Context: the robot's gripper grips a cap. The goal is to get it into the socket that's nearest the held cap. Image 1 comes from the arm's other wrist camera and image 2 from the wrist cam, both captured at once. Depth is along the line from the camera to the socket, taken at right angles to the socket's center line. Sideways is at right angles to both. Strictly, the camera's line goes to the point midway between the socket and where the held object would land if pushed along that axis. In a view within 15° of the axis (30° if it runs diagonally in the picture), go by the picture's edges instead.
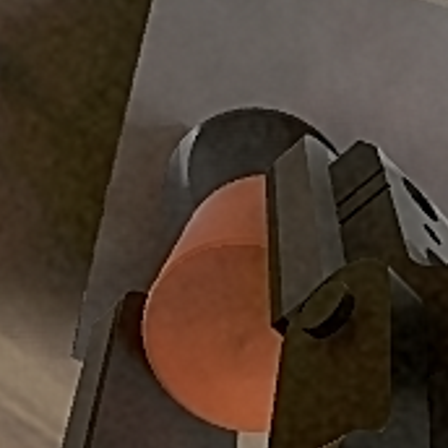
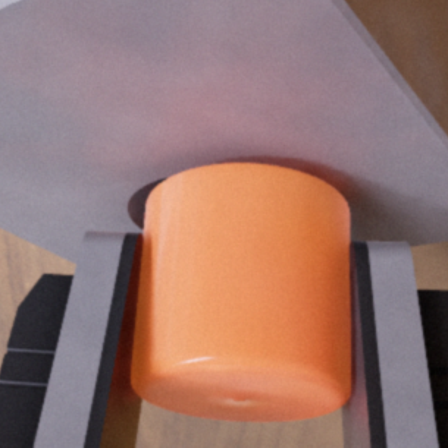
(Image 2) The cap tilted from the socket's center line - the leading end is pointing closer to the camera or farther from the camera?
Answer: farther

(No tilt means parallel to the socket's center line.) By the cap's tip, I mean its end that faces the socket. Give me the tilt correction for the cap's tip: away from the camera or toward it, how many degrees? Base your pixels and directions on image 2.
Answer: Toward the camera, 3°
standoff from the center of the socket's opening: 2.9 mm
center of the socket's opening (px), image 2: (225,217)
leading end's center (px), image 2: (247,213)
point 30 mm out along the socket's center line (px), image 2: (212,429)
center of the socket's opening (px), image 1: (257,204)
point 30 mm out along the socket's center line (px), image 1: (209,278)
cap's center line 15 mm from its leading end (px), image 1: (258,309)
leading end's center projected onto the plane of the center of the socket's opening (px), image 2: (247,194)

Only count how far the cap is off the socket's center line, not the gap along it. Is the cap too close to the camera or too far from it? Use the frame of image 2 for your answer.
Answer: Too close

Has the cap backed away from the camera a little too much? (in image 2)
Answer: No
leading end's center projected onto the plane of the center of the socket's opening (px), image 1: (277,258)
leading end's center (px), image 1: (273,265)
